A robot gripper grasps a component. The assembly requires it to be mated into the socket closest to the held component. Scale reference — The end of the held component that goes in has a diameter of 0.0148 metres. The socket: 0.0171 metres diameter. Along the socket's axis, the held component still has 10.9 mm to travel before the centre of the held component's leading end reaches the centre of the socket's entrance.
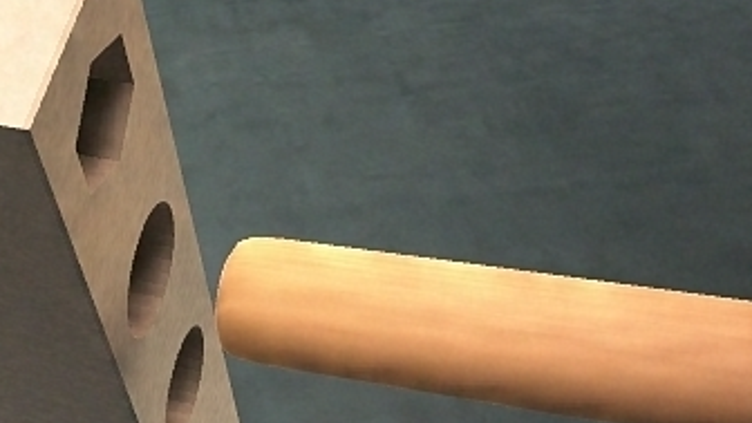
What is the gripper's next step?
Tilt the component's back end 3° toward the bottom of the picture and 3° to the far side, pivoting on its leading end. Move the component 1.2 mm toward the top of the picture and 3.4 mm to the far side. Then push it straight in.
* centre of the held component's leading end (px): (229, 295)
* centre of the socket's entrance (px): (151, 270)
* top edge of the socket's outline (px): (165, 201)
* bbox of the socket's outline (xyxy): [127, 201, 174, 338]
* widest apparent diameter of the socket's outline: 139 px
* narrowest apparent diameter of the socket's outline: 39 px
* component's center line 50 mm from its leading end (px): (693, 364)
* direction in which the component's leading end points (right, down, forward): [-0.91, -0.14, 0.39]
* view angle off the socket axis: 74°
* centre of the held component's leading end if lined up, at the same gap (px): (237, 287)
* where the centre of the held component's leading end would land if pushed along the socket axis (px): (142, 278)
